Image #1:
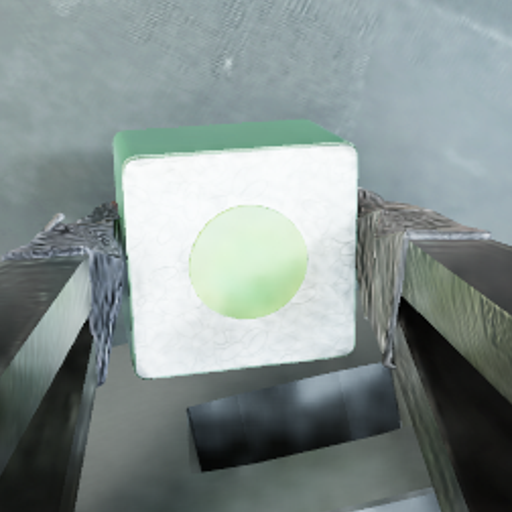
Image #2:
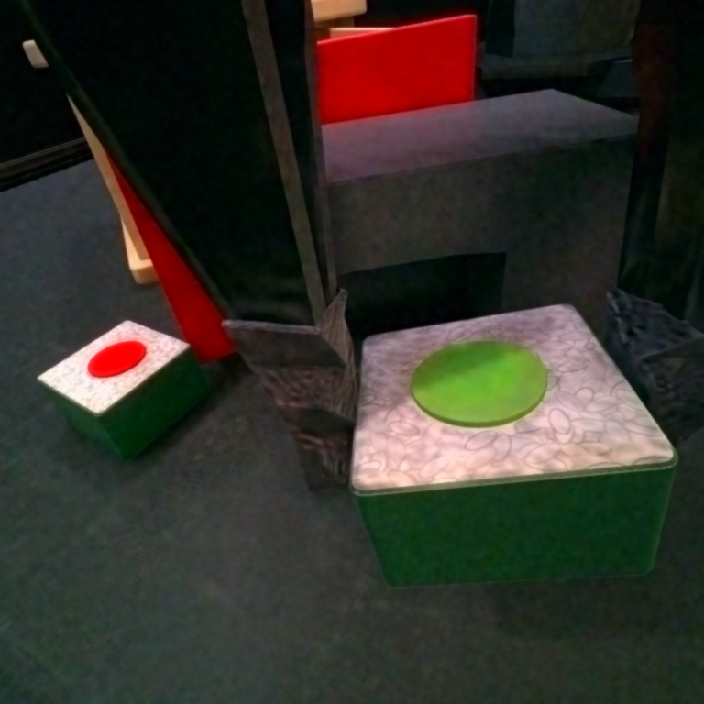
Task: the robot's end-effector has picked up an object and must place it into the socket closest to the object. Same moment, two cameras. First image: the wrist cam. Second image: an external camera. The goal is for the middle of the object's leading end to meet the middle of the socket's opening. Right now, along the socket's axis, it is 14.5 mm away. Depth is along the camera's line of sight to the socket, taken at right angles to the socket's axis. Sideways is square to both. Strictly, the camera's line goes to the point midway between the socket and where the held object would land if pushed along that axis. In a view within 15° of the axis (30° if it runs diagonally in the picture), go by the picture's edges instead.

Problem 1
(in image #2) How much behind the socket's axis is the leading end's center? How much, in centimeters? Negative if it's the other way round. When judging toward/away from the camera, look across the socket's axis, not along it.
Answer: 0.61
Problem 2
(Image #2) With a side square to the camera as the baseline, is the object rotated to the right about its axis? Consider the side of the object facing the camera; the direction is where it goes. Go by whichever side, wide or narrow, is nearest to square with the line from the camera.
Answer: yes
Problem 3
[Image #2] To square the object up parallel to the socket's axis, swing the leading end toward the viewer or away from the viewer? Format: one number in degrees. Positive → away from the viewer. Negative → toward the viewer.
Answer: -7.9
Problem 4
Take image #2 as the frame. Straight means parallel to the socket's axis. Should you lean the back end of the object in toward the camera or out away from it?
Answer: away
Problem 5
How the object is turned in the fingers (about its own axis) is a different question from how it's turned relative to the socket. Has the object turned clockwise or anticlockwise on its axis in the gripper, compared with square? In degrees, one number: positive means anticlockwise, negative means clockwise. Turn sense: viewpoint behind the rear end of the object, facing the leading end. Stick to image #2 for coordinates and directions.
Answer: 9.7
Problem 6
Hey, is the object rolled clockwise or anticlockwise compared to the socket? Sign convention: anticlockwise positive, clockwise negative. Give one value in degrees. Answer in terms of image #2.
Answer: 6.3
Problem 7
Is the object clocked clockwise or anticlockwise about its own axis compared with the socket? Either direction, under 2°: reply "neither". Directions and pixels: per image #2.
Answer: anticlockwise
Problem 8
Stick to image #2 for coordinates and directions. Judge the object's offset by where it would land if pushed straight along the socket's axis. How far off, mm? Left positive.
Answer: -6.9 mm
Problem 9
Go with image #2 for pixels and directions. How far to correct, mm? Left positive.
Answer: 6.9 mm
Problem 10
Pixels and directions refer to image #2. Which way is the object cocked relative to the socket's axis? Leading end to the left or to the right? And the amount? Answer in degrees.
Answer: 8.2° right
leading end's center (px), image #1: [233, 340]
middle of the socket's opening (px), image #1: [299, 413]
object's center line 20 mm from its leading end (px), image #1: [230, 233]
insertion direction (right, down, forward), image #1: [0.22, 0.96, 0.17]
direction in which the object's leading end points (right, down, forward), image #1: [0.04, 0.97, 0.25]
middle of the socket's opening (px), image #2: [409, 317]
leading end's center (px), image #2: [469, 366]
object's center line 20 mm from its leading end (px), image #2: [487, 440]
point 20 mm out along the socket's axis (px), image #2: [433, 378]
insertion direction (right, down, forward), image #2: [-0.12, -0.60, 0.79]
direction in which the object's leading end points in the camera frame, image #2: [0.07, -0.56, 0.83]
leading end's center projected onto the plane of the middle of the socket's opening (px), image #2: [447, 324]
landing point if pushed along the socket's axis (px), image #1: [250, 415]
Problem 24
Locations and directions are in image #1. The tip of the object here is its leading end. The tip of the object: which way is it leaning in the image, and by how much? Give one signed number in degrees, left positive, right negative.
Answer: 10.5°
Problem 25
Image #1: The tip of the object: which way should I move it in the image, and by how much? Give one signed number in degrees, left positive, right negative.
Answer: -10.5°
